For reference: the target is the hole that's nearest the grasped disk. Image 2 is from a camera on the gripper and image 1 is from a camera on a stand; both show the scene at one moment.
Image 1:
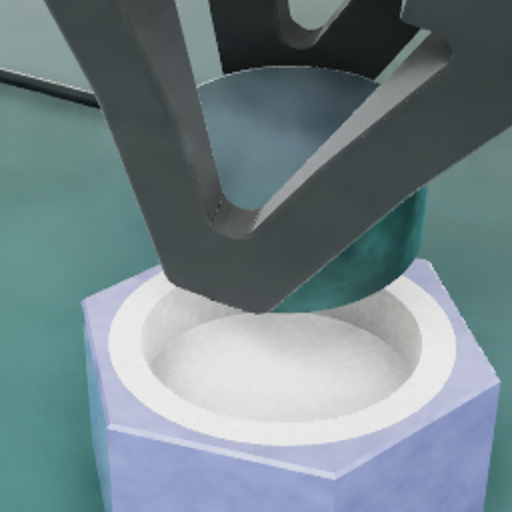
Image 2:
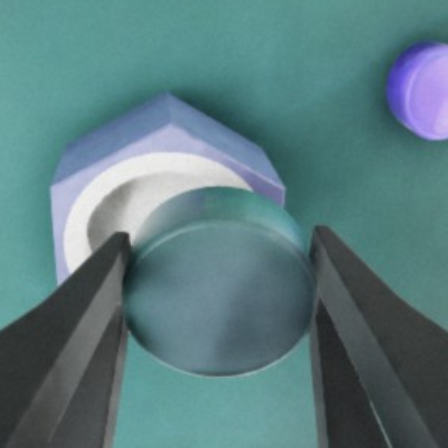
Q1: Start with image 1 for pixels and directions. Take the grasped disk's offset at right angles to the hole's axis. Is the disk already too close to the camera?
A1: No
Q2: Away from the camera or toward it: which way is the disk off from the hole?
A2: away
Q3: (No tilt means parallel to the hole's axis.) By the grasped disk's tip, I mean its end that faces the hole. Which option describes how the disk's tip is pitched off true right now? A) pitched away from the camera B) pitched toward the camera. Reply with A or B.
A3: A
